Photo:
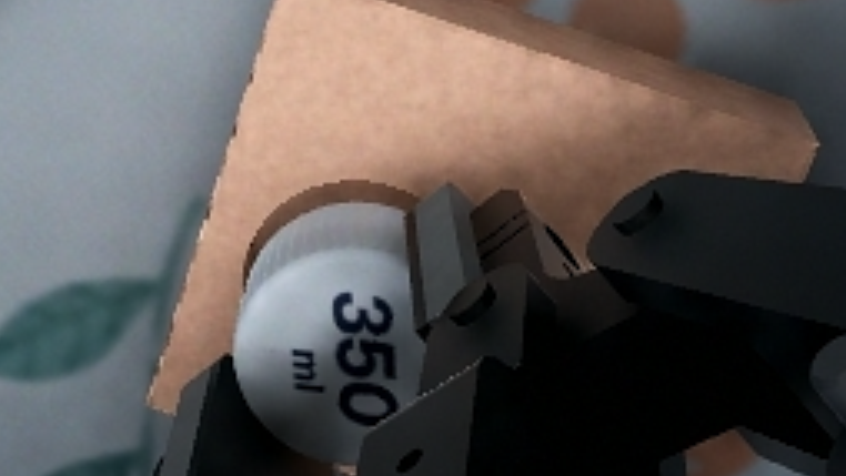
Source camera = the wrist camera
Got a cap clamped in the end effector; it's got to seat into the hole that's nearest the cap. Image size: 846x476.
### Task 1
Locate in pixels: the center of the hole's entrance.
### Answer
(358, 289)

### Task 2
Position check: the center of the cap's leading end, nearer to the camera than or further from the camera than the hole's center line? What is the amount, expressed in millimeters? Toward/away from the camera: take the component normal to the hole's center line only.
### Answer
4.2 mm nearer

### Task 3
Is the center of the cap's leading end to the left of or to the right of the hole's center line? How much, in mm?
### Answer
0.7 mm right

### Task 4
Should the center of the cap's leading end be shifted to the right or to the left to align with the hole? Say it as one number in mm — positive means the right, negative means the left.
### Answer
-0.7

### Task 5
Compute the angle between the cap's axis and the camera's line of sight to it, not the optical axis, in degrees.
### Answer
26.8

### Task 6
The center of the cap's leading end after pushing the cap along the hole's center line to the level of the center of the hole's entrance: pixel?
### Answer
(367, 262)

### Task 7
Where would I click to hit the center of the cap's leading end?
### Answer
(360, 308)

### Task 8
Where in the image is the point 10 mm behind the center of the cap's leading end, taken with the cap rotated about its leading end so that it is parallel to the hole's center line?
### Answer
(354, 346)

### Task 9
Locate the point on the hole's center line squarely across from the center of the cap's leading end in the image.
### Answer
(350, 336)

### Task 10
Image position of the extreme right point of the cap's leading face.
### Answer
(475, 327)

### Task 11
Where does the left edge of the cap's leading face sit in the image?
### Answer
(246, 289)

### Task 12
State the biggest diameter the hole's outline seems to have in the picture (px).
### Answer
236

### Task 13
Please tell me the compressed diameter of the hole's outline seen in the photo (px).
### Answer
210

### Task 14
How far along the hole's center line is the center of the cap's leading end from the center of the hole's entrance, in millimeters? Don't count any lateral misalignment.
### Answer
13.6 mm

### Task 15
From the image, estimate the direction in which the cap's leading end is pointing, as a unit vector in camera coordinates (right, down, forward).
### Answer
[0.10, -0.30, 0.95]
